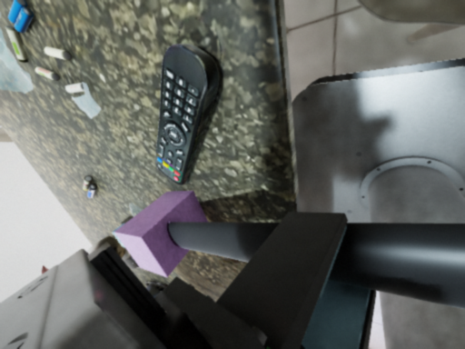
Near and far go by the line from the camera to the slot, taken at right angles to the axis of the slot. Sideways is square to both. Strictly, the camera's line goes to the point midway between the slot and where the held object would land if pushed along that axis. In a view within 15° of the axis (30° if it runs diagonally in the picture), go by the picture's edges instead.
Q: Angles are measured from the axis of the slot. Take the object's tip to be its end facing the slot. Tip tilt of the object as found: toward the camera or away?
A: As found, the tip is tilted 13° away from the camera.

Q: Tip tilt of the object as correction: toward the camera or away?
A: As correction, the tip should be tilted 13° toward the camera.
